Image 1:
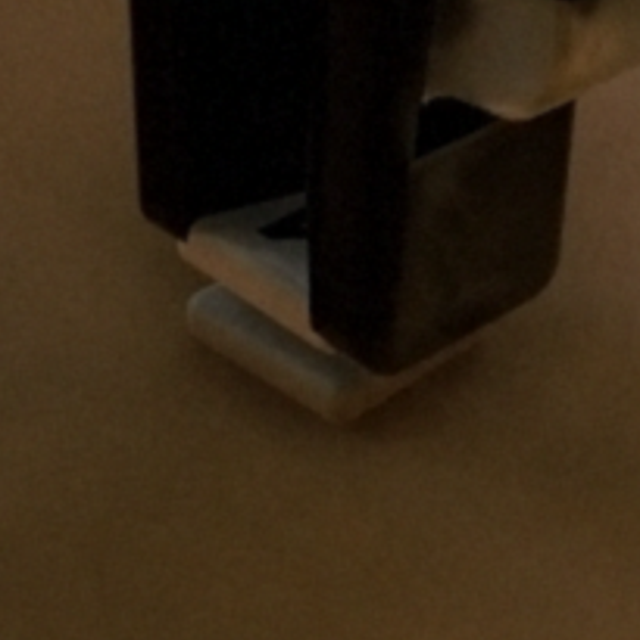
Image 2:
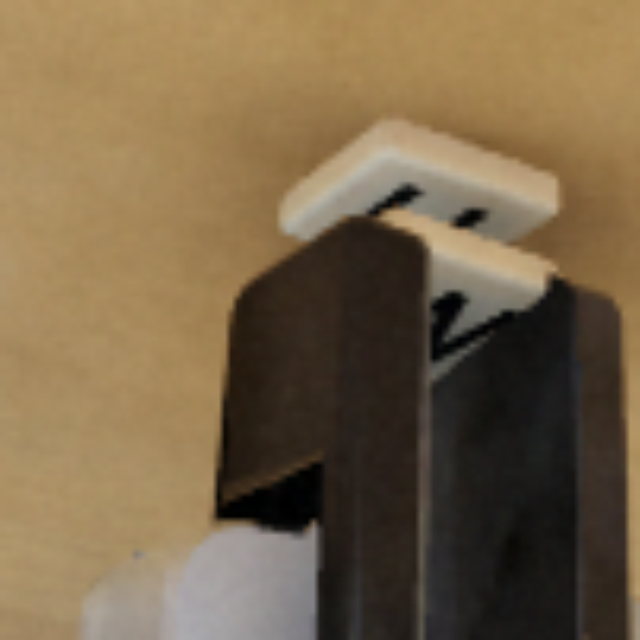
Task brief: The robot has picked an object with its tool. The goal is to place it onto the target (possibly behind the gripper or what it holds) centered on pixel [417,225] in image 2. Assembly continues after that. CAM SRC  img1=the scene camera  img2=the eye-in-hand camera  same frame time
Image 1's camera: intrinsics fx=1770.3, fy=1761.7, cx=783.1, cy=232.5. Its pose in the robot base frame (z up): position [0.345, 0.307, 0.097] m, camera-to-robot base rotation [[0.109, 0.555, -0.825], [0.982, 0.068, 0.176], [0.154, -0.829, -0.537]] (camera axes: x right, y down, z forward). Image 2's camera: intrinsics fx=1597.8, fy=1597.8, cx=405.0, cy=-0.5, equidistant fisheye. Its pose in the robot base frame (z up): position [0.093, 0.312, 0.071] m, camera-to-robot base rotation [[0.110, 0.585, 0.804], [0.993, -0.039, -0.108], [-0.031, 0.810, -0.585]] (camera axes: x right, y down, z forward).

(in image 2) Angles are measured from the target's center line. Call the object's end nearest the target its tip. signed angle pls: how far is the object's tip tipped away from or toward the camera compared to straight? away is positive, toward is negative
+9°

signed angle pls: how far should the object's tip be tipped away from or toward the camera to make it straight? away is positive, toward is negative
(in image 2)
-9°

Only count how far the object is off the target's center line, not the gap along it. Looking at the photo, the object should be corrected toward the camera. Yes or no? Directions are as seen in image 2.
Yes

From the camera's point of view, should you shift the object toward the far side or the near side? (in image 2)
The near side

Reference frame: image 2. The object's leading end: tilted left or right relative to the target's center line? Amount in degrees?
left, 7 deg
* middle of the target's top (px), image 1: (342, 297)
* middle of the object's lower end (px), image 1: (334, 281)
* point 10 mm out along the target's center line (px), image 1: (344, 200)
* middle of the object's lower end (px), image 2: (416, 285)
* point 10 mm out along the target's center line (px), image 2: (414, 328)
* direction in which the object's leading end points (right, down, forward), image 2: [-0.09, -0.71, 0.70]
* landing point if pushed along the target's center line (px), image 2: (417, 244)
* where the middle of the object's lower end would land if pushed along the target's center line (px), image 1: (333, 321)
